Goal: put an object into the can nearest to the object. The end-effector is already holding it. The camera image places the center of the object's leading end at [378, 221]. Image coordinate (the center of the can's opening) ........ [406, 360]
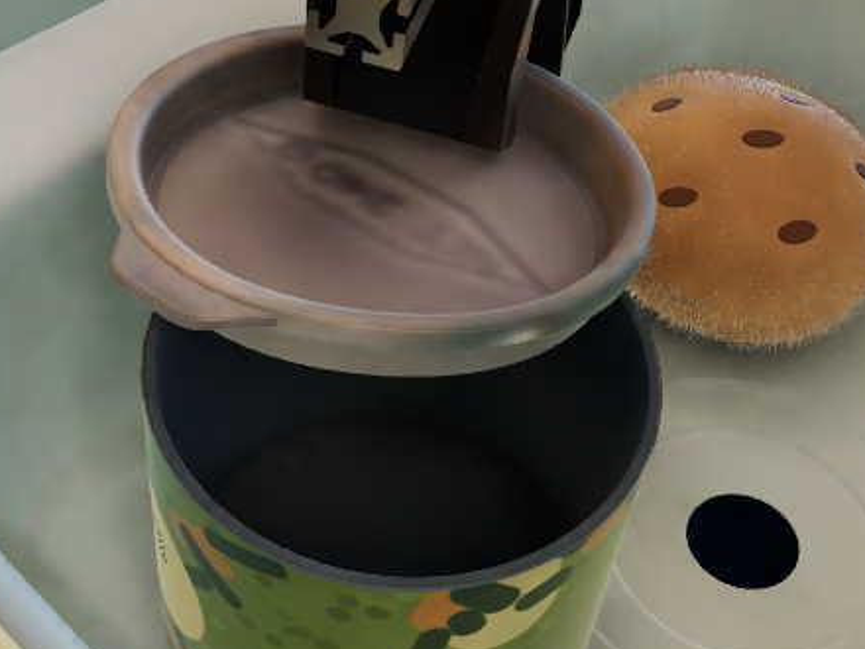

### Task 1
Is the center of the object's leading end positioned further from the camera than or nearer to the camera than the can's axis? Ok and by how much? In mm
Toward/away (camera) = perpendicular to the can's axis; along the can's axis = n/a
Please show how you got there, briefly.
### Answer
Bottom at [378, 221], can at [406, 360]
Gap along the axis ≈ 10.4 mm
Pushed straight in, it lands at [373, 277]
Its miss has a component of 79.4 px further from the camera
Scale that way ≈ 6.18 px/mm
Offset = 79.4 / 6.18 = 12.8 mm
Final answer: Further, 12.8 mm
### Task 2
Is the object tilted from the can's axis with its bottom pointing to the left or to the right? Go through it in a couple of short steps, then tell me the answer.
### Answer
Bottom at [378, 221]
10 mm back along its center line: [387, 152]
If it were straight, that would be at [383, 162]
The difference has a component of 3.6 px to the right
At about 8.55 px/mm, that's 3.6 / 8.55 = 0.4 mm
Its tail end leans asin(0.4 / 10) = 2° that way, so its bottom points to the left
Final answer: Left
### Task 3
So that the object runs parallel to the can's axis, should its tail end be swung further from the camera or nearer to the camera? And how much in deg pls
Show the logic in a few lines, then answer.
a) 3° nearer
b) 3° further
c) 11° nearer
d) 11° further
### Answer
Bottom at [378, 221]
10 mm back along its center line: [387, 152]
If it were straight, that would be at [383, 162]
The difference has a component of 11.5 px further from the camera
At about 5.96 px/mm, that's 11.5 / 5.96 = 1.9 mm
Its tail end leans asin(1.9 / 10) = 11° that way, so its bottom points nearer to the camera
Final answer: c
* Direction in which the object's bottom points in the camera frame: [-0.16, 0.78, 0.61]
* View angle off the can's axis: 38°
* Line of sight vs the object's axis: 55°
